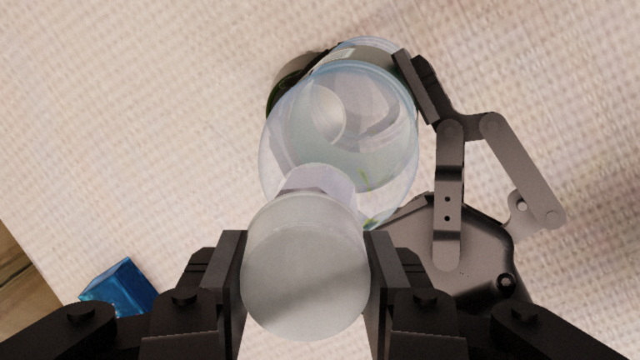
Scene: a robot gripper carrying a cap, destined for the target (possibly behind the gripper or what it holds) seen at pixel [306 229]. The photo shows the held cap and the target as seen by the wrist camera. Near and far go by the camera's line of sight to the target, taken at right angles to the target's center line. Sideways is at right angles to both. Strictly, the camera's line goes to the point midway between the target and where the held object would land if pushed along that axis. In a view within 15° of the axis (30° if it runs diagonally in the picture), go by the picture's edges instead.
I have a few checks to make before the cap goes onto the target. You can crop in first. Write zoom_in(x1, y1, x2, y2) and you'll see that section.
zoom_in(220, 140, 400, 320)
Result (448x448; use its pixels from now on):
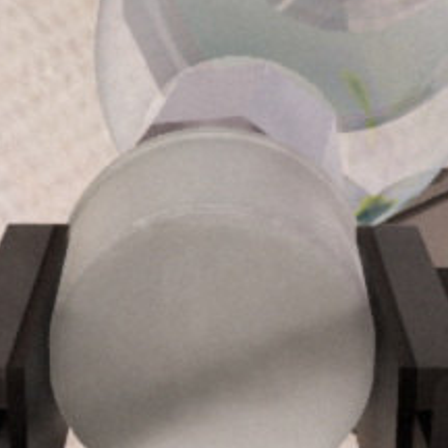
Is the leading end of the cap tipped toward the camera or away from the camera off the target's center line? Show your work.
If it were straight, the cap would be seen about 30° from end-on
It's seen about 24° from end-on
Its rear end leans 30 - 24 = 6° toward the camera, so its leading end points away from the camera
Answer: Away
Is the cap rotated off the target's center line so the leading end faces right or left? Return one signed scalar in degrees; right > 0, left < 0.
-9
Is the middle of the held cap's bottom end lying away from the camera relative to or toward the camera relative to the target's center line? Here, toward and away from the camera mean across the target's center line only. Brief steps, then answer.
Leading end at [212, 271], target at [215, 223]
Gap along the axis ≈ 4.8 mm
Pushed straight on, it lands at [220, 252]
Its miss has a component of 24.3 px away from the camera
Scale that way ≈ 7.77 px/mm
Offset = 24.3 / 7.77 = 3.1 mm
Answer: Away
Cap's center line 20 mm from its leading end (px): [212, 356]
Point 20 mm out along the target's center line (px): [178, 310]
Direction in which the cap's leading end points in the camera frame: [-0.02, -0.30, 0.95]
